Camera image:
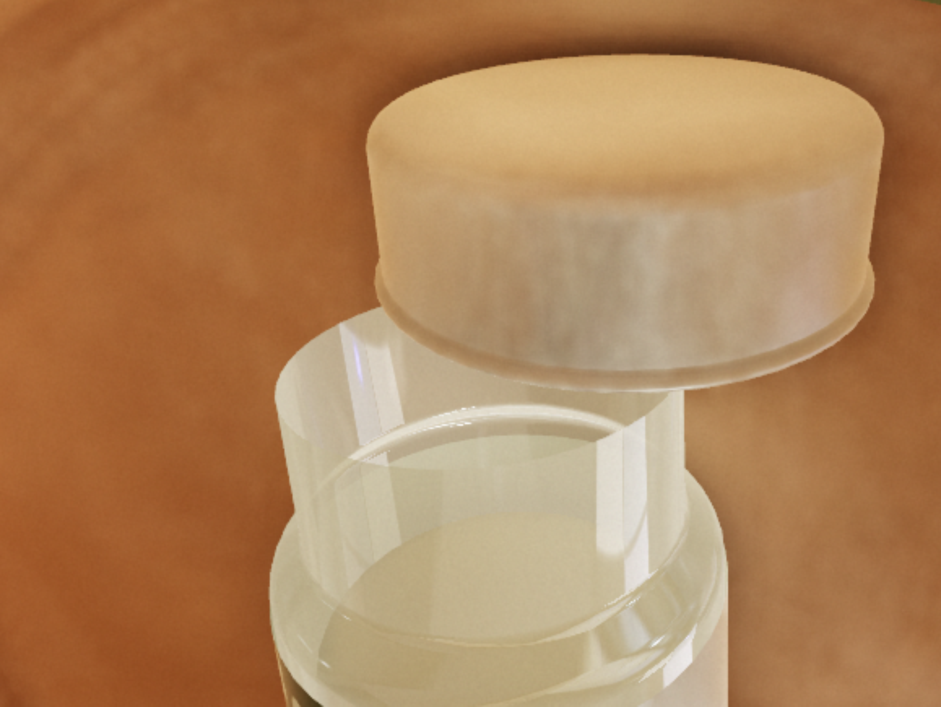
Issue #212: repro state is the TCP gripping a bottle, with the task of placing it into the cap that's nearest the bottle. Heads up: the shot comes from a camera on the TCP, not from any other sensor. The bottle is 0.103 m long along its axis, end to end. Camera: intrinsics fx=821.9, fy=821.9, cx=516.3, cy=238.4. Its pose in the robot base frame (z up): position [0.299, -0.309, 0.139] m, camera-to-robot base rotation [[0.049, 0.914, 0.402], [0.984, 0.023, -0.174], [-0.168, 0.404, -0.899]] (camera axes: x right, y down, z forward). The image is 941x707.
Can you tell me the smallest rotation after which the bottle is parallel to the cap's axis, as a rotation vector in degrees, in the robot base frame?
[0, 6, -2]
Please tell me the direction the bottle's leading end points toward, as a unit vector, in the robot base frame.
[-0.99, -0.04, -0.11]
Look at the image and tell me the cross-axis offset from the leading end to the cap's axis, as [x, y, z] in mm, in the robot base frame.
[0.0, 12.0, -2.0]
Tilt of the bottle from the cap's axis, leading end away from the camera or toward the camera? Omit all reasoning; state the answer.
Away
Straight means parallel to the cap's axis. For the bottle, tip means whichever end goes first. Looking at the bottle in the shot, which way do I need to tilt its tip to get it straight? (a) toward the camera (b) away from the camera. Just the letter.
a
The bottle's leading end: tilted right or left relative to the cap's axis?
Left
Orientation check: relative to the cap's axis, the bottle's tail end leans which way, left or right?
Right
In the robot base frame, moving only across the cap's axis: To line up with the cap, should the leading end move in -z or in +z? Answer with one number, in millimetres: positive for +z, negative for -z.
-2
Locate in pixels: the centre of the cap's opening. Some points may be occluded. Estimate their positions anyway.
x=615, y=257
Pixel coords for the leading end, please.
x=480, y=356
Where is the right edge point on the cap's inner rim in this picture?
x=850, y=248
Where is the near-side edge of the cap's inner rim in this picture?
x=646, y=389
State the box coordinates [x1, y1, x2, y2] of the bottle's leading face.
[275, 285, 682, 469]
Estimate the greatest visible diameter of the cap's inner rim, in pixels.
482 px
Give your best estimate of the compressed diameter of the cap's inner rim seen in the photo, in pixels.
206 px
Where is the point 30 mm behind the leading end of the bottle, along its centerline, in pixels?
x=505, y=627
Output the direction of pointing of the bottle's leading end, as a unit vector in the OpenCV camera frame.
[-0.07, -0.95, -0.30]
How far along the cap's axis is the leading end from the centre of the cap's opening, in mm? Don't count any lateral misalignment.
9 mm
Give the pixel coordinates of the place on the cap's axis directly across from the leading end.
x=615, y=351
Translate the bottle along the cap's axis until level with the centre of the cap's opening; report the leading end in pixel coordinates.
x=472, y=263
